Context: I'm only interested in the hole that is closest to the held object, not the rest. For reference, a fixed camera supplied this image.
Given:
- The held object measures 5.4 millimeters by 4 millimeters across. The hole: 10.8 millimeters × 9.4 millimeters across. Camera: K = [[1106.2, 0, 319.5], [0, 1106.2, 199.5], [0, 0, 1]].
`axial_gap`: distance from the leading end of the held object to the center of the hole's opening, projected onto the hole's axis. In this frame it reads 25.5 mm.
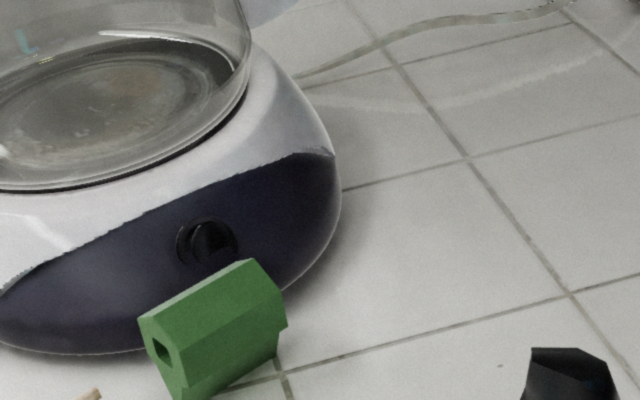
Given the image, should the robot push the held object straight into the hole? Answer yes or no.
No. Turn the held object 27° clockwise, as seen from its rear end. Then push it straight in.
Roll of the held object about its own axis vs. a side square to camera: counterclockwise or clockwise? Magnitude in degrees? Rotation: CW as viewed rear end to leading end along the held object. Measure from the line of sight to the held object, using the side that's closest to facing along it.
Unclear from this view: somewhere between 32° clockwise and 4° clockwise. A closer look or another angle would help.
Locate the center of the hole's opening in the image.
(162, 352)
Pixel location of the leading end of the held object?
(97, 392)
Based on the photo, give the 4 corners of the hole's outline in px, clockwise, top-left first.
(150, 335), (167, 349), (174, 370), (157, 356)
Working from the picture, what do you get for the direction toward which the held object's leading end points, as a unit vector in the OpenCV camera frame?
[0.76, -0.42, 0.49]
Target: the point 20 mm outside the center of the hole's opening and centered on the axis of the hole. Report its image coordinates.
(111, 383)
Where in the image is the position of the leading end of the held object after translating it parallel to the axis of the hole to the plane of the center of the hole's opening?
(162, 353)
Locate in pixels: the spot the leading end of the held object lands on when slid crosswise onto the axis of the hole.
(97, 391)
